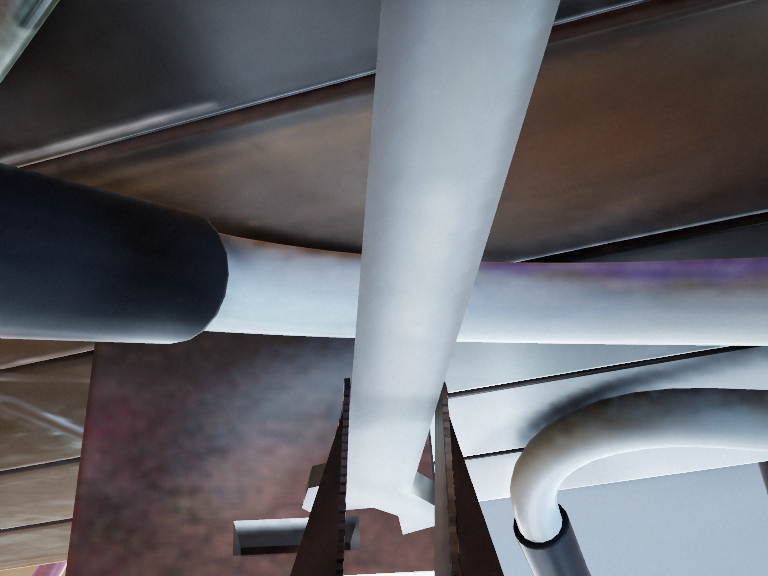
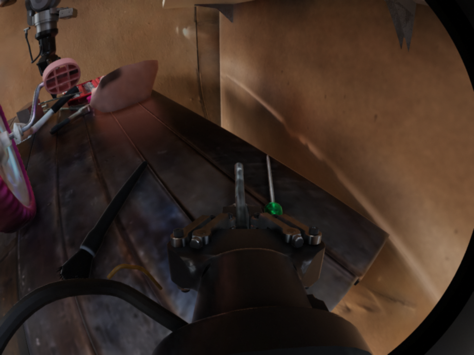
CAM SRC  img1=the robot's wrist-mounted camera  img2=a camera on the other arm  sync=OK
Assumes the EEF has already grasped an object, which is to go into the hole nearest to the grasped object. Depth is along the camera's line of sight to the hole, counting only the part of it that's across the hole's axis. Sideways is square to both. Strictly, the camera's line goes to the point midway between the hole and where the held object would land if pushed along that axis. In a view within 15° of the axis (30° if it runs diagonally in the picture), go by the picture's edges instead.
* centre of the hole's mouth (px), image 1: (296, 535)
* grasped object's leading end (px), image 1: (369, 519)
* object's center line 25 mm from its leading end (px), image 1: (379, 474)
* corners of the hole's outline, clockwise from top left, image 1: (233, 520), (358, 515), (360, 549), (232, 555)
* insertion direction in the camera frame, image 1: [-0.10, 0.50, 0.86]
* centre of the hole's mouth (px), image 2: (33, 106)
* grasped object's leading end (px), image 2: (39, 103)
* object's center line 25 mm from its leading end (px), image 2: (45, 101)
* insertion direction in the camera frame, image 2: [-0.95, 0.19, -0.25]
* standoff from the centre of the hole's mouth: 33.1 mm
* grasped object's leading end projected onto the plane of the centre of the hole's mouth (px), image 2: (31, 107)
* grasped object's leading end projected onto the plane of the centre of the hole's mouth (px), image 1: (356, 554)
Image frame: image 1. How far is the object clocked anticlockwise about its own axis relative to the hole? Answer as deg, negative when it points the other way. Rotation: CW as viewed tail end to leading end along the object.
-11
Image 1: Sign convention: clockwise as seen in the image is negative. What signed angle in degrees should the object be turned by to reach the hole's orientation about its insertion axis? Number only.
11
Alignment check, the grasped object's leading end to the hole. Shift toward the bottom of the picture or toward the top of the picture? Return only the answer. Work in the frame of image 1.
up
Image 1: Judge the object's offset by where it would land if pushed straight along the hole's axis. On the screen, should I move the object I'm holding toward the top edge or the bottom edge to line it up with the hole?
top
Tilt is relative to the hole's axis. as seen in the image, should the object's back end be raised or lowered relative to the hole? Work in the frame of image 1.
it should be lowered.
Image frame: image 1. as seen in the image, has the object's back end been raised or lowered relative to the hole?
it's been raised.
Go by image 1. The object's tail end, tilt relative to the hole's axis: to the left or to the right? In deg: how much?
1° left
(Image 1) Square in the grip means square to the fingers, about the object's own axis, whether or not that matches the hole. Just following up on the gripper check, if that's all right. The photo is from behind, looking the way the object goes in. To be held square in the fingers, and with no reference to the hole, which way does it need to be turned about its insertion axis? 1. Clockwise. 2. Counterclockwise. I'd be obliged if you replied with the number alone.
2
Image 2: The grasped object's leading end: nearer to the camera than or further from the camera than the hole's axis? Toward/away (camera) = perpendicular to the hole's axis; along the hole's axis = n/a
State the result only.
nearer
